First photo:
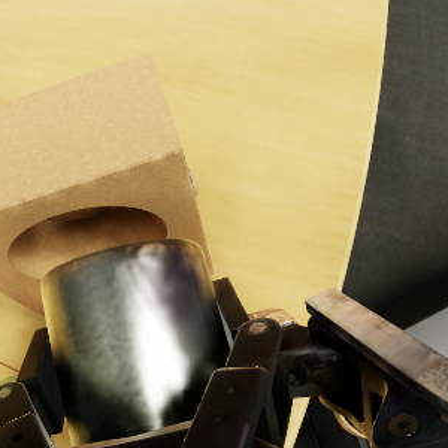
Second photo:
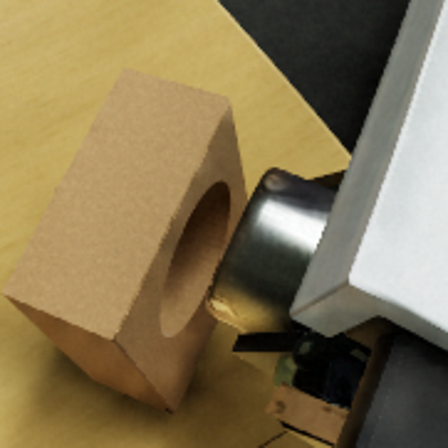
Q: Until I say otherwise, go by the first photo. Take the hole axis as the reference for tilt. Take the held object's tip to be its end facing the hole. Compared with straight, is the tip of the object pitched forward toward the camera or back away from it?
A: The tip is pitched forward toward the camera.
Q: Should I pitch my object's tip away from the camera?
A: Yes.
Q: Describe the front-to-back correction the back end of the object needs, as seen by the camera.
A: Leaning toward the camera
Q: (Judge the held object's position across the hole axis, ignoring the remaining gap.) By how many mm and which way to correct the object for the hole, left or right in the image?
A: 10.0 mm left
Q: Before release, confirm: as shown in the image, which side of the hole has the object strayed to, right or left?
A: Right
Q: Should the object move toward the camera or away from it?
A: away
